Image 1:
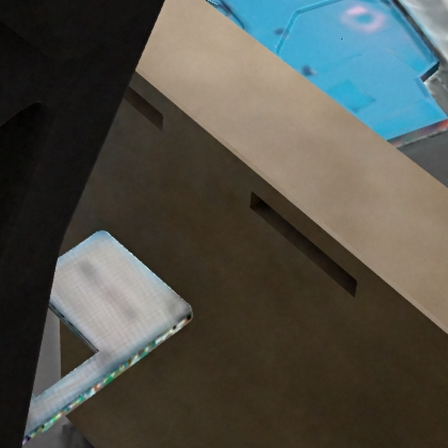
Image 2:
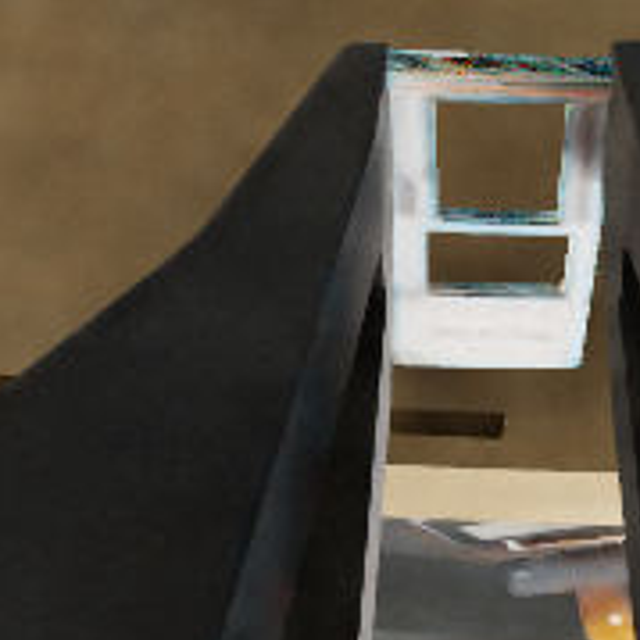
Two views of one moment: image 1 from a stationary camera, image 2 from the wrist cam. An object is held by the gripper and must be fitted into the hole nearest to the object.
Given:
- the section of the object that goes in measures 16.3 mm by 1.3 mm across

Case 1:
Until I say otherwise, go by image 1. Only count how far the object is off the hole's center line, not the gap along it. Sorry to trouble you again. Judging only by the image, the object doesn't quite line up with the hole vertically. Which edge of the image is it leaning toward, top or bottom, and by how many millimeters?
Top, 5 mm

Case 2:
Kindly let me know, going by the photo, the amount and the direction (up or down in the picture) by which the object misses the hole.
Up, 5 mm

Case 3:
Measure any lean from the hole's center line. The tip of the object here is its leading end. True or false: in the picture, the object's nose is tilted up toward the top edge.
True

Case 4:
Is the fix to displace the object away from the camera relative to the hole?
No

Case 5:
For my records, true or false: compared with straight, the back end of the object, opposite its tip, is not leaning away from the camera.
False

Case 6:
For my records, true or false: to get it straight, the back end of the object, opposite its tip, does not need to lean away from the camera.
True

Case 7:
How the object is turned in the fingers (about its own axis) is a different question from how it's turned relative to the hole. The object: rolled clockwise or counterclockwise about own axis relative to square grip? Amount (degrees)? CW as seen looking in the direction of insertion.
1° clockwise
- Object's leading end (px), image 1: (150, 270)
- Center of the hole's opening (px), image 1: (301, 243)
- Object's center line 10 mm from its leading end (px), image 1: (76, 321)
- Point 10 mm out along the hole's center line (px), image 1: (232, 282)
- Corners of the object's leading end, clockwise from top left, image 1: (105, 225), (195, 309), (196, 316), (107, 233)
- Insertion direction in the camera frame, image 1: [0.78, -0.42, 0.46]
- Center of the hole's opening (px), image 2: (410, 421)
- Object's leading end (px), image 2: (484, 362)
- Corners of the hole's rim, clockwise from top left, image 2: (317, 403), (505, 413), (504, 439), (314, 429)
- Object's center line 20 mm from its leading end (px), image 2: (497, 220)
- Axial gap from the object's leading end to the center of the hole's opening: 17 mm
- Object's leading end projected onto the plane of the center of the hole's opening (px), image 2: (477, 431)
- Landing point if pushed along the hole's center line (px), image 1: (265, 207)
